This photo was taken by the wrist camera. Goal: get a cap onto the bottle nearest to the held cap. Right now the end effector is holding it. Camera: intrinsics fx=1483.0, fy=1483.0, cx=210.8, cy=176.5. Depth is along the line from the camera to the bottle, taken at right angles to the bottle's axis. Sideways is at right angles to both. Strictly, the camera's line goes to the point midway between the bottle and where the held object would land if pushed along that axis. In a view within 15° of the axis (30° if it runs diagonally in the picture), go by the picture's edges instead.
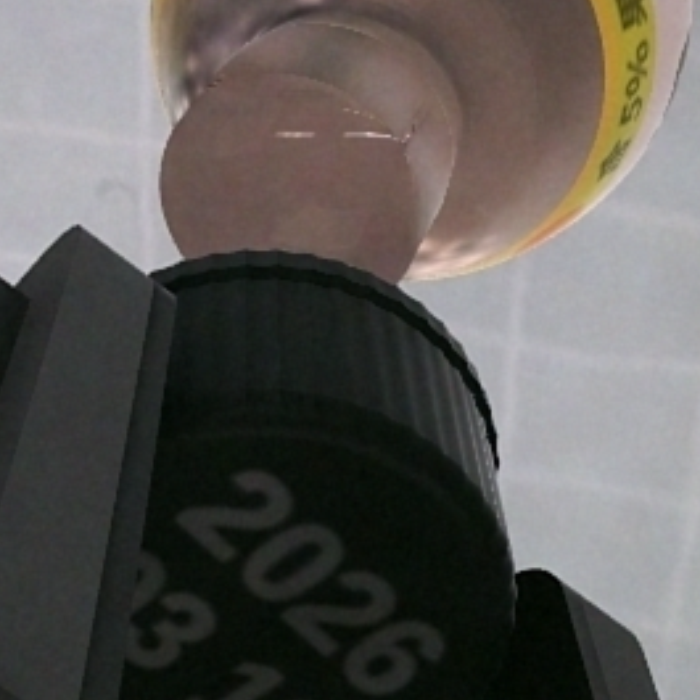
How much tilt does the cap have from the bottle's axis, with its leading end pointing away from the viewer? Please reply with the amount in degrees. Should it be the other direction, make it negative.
+7
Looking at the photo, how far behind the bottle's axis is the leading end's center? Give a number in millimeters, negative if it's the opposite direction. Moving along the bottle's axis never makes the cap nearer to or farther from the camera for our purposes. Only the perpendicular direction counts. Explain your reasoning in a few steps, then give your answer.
Leading end at (262, 452), bottle at (287, 203)
Gap along the axis ≈ 38.8 mm
Pushed straight on, it lands at (386, 213)
Its miss has a component of 42.4 px toward the viewer
Scale that way ≈ 9.8 px/mm
Offset = 42.4 / 9.8 = 4.3 mm
=> -4.3
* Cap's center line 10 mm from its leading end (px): (261, 548)
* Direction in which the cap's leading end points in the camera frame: [0.04, -0.41, 0.91]
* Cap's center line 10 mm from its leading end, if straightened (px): (214, 543)
